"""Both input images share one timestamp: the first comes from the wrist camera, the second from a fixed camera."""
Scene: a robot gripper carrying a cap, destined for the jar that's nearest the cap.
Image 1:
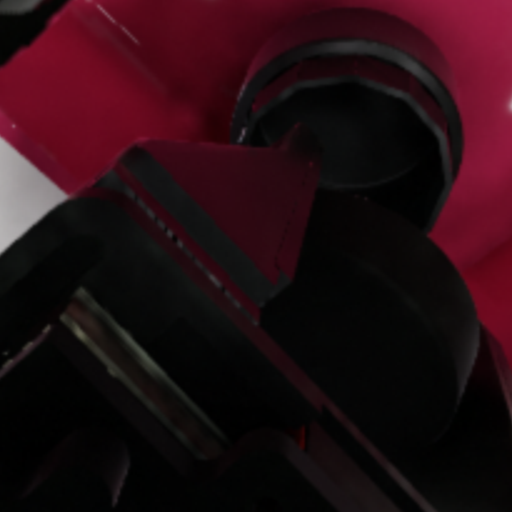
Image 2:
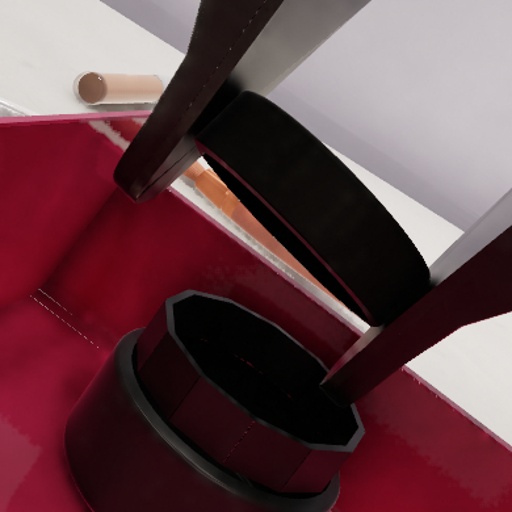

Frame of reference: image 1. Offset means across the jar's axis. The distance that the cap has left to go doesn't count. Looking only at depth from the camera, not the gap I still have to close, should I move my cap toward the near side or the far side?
Toward the near side.
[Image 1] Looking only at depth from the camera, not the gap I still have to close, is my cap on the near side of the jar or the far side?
It's on the far side.
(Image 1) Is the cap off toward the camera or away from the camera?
away from the camera
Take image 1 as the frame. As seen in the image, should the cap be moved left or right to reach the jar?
Left
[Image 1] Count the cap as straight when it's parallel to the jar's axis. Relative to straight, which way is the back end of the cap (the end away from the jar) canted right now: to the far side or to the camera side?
Far side
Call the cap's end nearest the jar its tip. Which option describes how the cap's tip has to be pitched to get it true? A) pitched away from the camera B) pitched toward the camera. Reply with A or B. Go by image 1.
A
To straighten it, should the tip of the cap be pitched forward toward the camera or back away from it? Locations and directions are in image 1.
The tip should be pitched back away from the camera.
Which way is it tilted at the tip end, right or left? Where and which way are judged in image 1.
right
